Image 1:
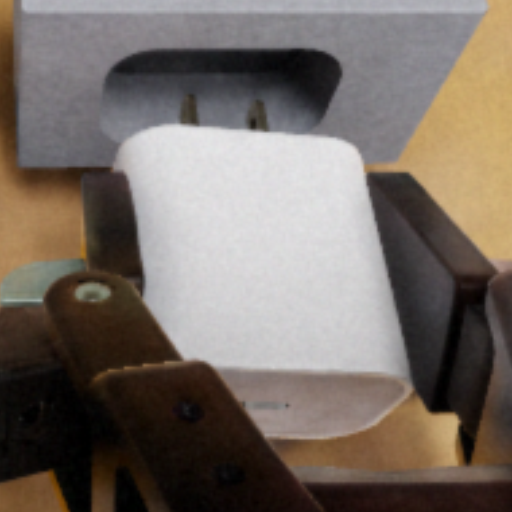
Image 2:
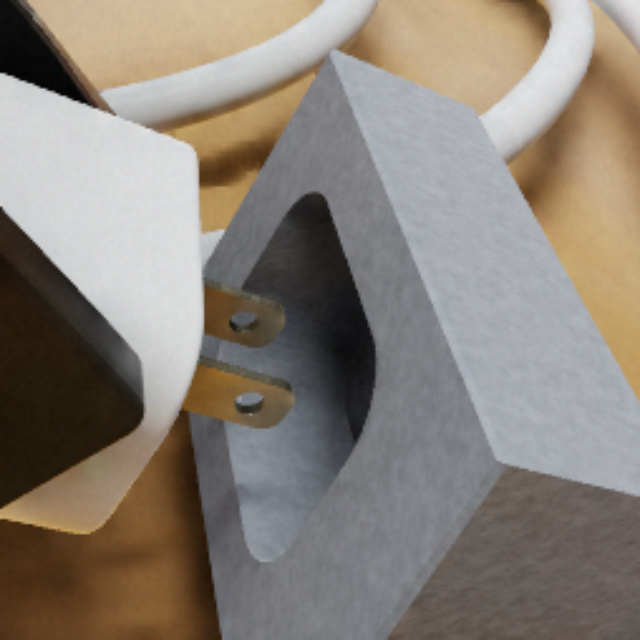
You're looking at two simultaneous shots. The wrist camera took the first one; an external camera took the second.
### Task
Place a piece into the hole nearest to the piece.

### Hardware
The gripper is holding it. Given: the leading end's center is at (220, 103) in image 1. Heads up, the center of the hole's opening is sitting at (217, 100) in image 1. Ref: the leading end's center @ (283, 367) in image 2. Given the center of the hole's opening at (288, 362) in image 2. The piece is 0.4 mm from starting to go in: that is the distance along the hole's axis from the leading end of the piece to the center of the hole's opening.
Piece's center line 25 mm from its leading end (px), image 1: (236, 220)
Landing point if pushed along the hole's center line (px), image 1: (219, 101)
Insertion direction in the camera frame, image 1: [-0.06, -0.84, 0.54]
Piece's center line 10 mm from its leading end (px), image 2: (197, 342)
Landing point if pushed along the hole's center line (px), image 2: (286, 368)

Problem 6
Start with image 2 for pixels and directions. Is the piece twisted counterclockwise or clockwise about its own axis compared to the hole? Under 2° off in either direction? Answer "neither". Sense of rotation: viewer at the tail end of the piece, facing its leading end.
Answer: Clockwise

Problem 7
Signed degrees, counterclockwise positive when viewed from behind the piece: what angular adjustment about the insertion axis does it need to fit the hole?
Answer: +6

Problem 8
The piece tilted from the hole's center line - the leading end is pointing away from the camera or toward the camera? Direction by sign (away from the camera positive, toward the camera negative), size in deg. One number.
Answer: -1
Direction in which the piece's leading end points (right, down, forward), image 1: [-0.02, -0.83, 0.55]
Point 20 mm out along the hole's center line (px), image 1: (234, 192)

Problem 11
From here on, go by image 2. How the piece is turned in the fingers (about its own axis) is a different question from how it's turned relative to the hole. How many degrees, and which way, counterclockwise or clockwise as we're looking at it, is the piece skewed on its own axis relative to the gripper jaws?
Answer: 8 degrees clockwise
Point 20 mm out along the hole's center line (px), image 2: (109, 316)

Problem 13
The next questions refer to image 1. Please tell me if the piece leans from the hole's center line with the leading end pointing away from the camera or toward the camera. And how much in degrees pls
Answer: 1° away
